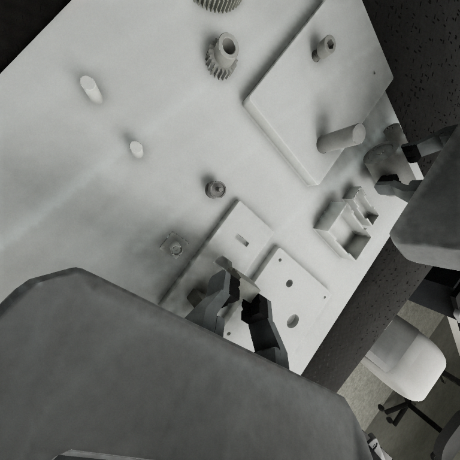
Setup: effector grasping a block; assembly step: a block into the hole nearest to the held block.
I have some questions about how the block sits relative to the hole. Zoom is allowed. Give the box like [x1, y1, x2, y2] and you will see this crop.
[200, 220, 300, 320]
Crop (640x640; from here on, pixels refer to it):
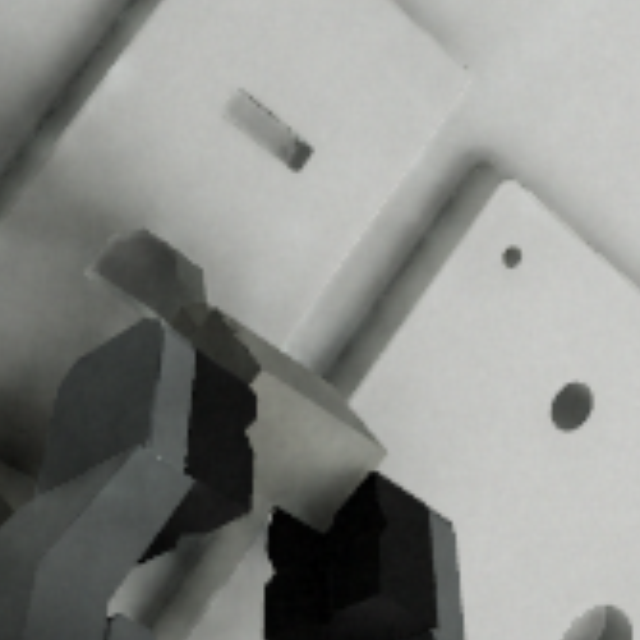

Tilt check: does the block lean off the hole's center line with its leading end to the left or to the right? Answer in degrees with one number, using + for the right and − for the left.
4.3

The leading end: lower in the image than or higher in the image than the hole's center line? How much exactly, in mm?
lower, 4.7 mm

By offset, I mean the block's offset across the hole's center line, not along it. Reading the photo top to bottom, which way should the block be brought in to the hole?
Toward the top

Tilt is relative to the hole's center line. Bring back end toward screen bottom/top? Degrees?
Toward screen top, 4.2°

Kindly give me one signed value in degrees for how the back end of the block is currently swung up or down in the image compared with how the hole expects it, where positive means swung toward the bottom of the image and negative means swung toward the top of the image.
+4.2°
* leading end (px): [219, 347]
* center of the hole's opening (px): [154, 278]
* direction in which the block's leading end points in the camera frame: [-0.31, -0.25, 0.92]
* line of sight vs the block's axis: 33.7°
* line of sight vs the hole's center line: 28.6°
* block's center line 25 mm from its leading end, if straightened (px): [305, 431]
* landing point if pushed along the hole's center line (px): [176, 306]
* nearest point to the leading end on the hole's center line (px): [195, 317]
